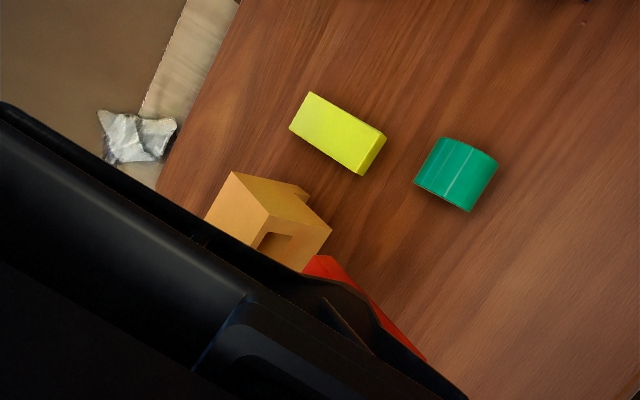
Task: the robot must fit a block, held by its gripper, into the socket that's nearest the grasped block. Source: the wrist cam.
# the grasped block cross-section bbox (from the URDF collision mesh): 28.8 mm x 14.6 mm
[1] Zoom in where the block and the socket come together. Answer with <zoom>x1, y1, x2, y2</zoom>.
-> <zoom>200, 170, 370, 340</zoom>
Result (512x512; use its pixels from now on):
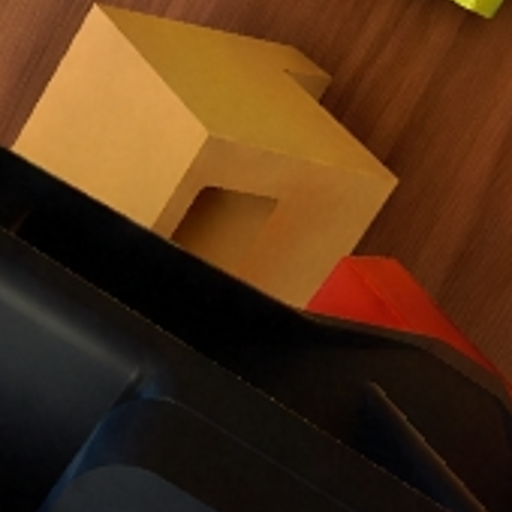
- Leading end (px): (318, 320)
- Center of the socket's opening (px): (194, 270)
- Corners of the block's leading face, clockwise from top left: (341, 251), (393, 254), (298, 381), (241, 389)
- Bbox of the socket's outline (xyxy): [103, 183, 281, 346]
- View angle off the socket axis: 52 deg
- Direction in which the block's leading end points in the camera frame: [-0.60, -0.58, 0.55]
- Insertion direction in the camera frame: [-0.58, -0.52, 0.63]
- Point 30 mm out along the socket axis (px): (293, 404)
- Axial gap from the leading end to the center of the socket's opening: 17.3 mm
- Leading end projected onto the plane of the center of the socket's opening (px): (263, 252)

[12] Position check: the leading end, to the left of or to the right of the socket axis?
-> Right

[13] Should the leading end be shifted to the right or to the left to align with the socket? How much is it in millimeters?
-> Left, 10.6 mm

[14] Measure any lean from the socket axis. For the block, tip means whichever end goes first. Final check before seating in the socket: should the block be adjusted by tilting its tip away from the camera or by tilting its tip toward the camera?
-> It should be adjusted by tilting its tip 6° away from the camera.

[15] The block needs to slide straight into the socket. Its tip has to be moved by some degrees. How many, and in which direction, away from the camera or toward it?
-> 6 degrees, away from the camera.

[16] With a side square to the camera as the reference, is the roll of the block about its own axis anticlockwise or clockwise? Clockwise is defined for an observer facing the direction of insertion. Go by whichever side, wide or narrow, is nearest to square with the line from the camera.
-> Anticlockwise

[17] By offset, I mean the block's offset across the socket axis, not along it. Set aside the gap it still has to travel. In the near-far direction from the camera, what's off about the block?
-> It's too far from the camera.

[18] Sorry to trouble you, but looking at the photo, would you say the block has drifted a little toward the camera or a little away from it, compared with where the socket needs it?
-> away
